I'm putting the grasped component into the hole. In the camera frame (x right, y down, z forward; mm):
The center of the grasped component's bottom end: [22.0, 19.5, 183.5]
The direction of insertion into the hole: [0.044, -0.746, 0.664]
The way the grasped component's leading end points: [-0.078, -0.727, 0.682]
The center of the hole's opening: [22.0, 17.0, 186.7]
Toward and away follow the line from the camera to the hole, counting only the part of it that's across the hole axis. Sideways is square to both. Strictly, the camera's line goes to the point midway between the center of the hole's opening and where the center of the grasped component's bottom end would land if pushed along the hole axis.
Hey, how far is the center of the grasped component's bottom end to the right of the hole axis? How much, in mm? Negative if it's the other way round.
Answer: 0
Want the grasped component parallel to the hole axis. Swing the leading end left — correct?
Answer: no
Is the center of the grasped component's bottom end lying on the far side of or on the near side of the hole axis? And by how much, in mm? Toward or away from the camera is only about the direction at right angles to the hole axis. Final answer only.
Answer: near side, 1 mm
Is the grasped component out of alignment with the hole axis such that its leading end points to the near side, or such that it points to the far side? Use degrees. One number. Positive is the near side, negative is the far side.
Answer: -0.7
